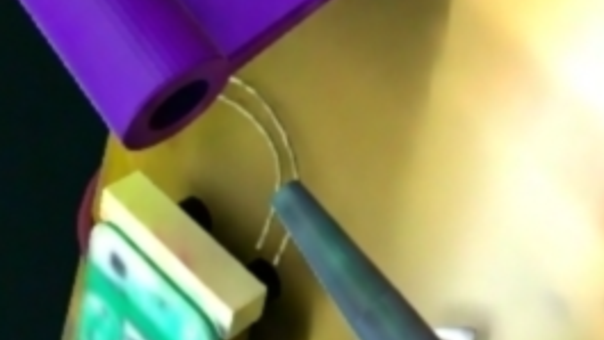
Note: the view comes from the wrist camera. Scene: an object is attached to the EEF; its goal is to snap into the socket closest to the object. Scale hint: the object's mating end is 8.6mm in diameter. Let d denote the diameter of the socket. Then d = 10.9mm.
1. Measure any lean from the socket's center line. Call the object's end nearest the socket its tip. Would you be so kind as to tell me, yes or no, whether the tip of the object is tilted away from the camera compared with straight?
Yes
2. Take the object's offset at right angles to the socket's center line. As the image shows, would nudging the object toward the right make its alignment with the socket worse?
Yes
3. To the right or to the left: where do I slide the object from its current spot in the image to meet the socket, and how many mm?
To the left, 4 mm
